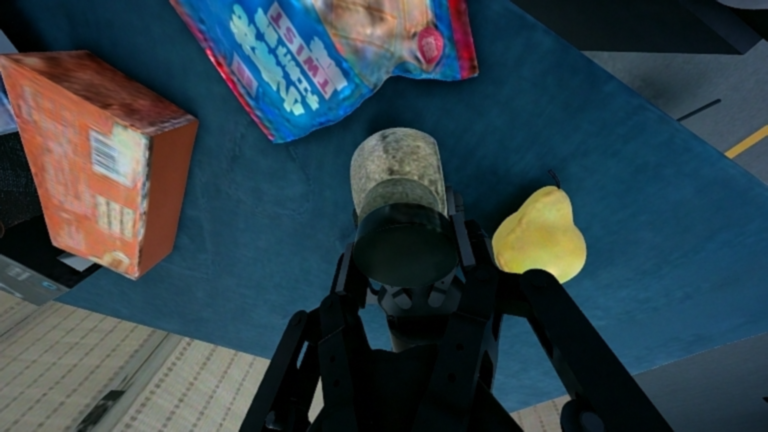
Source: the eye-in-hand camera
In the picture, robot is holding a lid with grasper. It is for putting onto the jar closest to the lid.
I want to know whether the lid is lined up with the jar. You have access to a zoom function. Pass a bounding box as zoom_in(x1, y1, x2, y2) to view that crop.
zoom_in(330, 140, 500, 310)
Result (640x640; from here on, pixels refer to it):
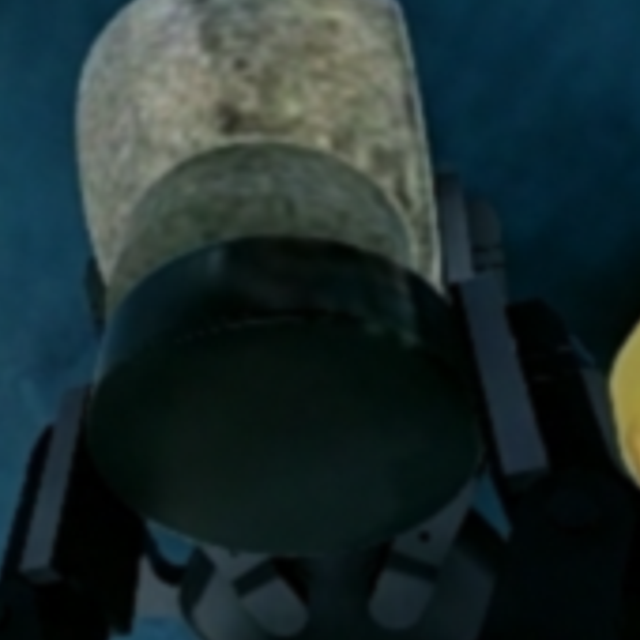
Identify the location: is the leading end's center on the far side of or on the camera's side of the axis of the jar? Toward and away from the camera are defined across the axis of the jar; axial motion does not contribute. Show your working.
Leading end at [281, 369], jar at [260, 327]
Gap along the axis ≈ 7.4 mm
Pushed straight on, it lands at [281, 341]
Its miss has a component of 13.0 px away from the camera
Scale that way ≈ 4.45 px/mm
Offset = 13.0 / 4.45 = 2.9 mm
Final answer: far side
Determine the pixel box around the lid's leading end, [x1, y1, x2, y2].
[103, 228, 466, 475]
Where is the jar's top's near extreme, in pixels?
[264, 188]
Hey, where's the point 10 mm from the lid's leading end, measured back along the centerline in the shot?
[281, 416]
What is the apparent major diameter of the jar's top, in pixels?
319
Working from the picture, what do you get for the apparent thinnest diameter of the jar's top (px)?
248
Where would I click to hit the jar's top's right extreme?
[422, 334]
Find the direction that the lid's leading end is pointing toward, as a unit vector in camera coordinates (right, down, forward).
[0.07, -0.68, 0.73]
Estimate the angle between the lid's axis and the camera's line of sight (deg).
48
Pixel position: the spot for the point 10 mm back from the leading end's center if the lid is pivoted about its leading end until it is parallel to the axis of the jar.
[280, 411]
